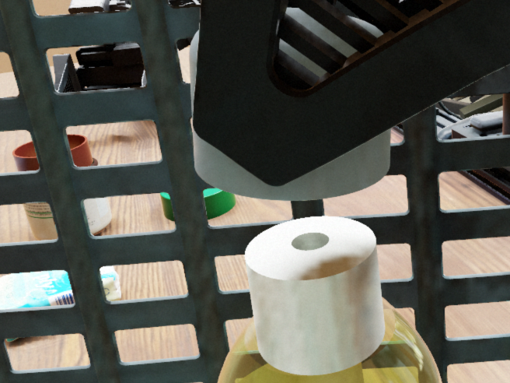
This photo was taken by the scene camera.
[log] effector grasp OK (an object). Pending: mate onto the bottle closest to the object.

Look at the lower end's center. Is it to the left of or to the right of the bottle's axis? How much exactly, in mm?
1.1 mm left

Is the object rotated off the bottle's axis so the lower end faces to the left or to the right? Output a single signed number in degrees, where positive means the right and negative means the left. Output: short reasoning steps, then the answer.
Lower end at [294, 161]
20 mm back along its center line: [293, 48]
If it were straight, that would be at [279, 49]
The difference has a component of 13.5 px to the right
At about 6.1 px/mm, that's 13.5 / 6.1 = 2.2 mm
Its back end leans asin(2.2 / 20) = 6° that way, so its lower end points to the left
Final answer: -6

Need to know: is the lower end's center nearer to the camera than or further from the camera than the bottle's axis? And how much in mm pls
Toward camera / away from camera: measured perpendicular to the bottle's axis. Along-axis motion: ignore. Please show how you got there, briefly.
Lower end at [294, 161], bottle at [310, 241]
Gap along the axis ≈ 22.9 mm
Pushed straight on, it lands at [308, 272]
Its miss has a component of 30.6 px nearer to the camera
Scale that way ≈ 2.44 px/mm
Offset = 30.6 / 2.44 = 12.5 mm
Final answer: 12.5 mm nearer

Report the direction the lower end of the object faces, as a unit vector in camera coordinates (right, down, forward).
[-0.05, 0.92, 0.38]

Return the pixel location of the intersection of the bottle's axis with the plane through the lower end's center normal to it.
[297, 138]
